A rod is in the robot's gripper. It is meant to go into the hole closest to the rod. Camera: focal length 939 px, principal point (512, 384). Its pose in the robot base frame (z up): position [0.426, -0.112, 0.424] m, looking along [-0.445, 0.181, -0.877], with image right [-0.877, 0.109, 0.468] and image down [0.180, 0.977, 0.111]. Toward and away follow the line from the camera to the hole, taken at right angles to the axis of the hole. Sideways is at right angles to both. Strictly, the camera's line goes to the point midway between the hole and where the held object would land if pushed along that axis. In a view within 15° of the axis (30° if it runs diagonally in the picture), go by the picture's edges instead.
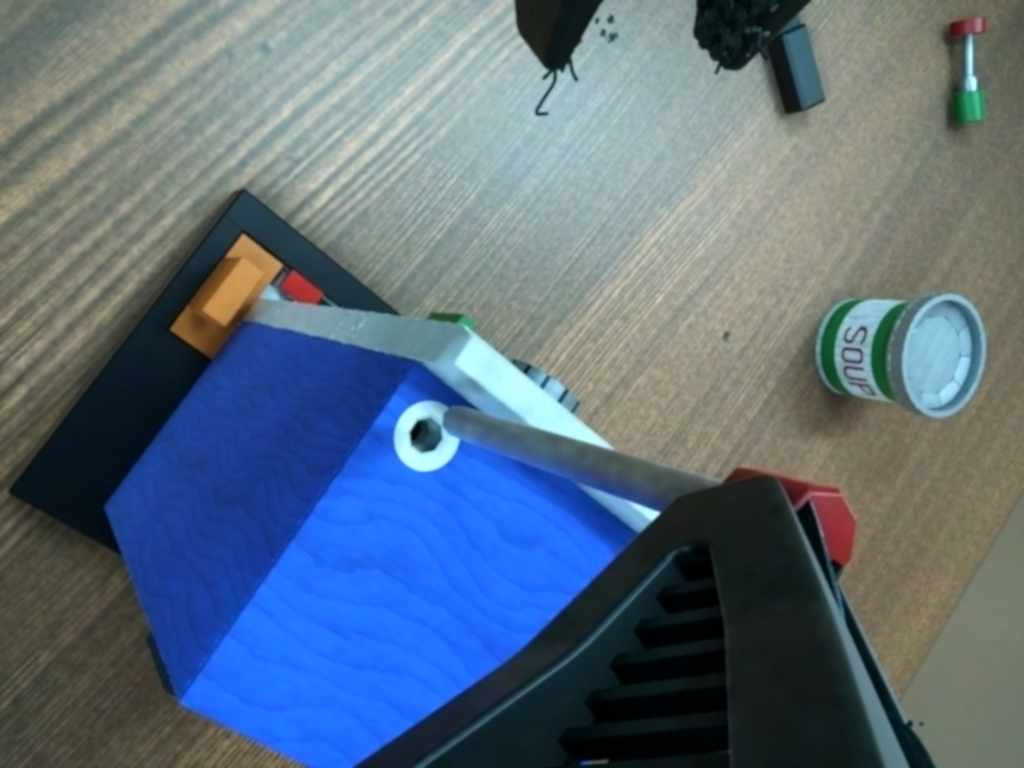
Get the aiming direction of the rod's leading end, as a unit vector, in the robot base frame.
[-0.03, 0.03, -1.00]
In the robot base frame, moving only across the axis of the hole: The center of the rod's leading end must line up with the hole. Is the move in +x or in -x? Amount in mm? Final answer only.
+x, 0.2 mm
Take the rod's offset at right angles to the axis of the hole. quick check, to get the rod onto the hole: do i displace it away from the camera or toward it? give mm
away from the camera, 3.2 mm
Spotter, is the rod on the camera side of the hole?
Yes
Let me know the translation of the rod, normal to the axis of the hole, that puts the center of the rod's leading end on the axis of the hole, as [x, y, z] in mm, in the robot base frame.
[0.2, 6.7, 0.0]
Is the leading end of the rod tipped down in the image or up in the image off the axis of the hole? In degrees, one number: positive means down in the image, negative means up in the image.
0
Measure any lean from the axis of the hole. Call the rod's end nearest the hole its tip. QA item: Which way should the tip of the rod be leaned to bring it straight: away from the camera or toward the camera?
The tip should be leaned 2° toward the camera.
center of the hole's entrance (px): (427, 436)
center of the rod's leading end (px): (448, 418)
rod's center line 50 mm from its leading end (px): (547, 450)
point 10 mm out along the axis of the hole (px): (443, 442)
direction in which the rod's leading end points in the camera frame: [-0.44, -0.09, 0.89]
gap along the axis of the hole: 14.5 mm
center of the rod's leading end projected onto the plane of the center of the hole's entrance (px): (425, 410)
